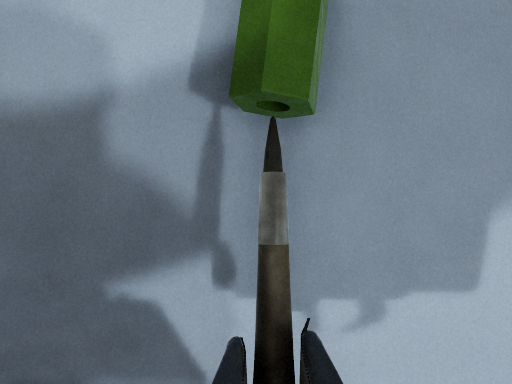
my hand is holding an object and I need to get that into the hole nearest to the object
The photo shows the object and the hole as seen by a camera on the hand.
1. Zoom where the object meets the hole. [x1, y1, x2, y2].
[230, 70, 370, 210]
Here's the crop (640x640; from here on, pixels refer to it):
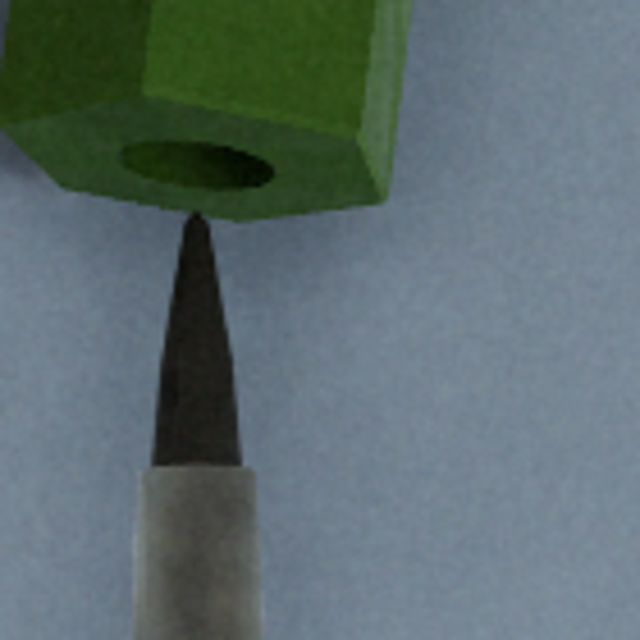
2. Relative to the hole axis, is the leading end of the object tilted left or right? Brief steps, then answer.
Leading end at (196, 208)
20 mm back along its center line: (197, 523)
If it were straight, that would be at (156, 521)
The difference has a component of 41.2 px right
At about 16.03 px/mm, that's 41.2 / 16.03 = 2.6 mm
Its rear end leans asin(2.6 / 20) = 7° that way, so its leading end points left
Final answer: left
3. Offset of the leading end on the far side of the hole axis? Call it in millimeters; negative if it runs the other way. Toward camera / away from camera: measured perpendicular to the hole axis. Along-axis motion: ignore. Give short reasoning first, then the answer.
Leading end at (196, 208), hole at (196, 166)
Gap along the axis ≈ 4.0 mm
Pushed straight in, it lands at (203, 147)
Its miss has a component of 19.9 px closer to the camera
Scale that way ≈ 4.62 px/mm
Offset = 19.9 / 4.62 = 4.3 mm
Final answer: -4.3
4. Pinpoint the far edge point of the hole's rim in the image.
(193, 188)
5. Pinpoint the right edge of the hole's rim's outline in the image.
(275, 176)
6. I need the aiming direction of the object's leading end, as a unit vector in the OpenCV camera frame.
[0.00, -1.00, 0.08]
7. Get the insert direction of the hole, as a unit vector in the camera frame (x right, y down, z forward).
[0.13, -0.99, 0.06]
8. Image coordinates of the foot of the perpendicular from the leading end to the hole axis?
(188, 224)
